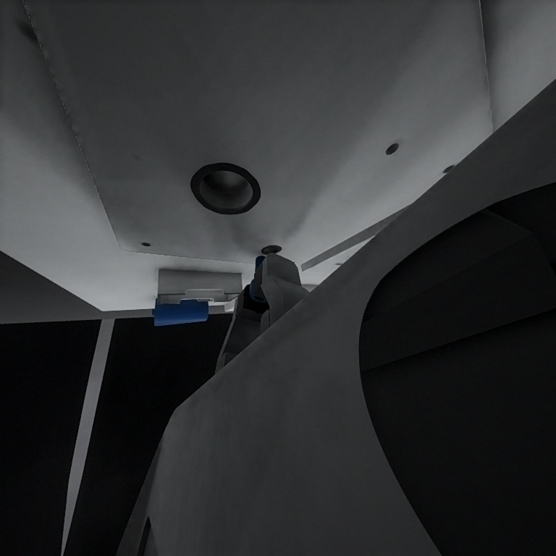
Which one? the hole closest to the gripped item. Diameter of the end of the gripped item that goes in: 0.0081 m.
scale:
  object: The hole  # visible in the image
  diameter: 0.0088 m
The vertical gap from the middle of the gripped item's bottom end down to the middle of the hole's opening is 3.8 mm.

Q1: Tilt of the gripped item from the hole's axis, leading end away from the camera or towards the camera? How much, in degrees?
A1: away, 28°
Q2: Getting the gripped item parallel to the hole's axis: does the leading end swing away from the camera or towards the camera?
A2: towards
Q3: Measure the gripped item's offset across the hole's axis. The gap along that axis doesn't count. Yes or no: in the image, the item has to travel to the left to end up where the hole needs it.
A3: No
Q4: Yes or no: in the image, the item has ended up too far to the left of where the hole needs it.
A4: Yes
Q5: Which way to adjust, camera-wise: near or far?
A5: Near.
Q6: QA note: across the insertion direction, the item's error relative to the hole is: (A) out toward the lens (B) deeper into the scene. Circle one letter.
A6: B
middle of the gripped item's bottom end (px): (261, 260)
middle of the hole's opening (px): (271, 250)
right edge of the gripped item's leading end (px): (268, 259)
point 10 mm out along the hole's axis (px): (273, 265)
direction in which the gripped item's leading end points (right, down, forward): [-0.06, -0.72, 0.69]
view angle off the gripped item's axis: 40°
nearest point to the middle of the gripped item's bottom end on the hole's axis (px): (272, 255)
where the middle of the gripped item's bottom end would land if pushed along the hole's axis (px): (261, 255)
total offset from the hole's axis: 8.5 mm
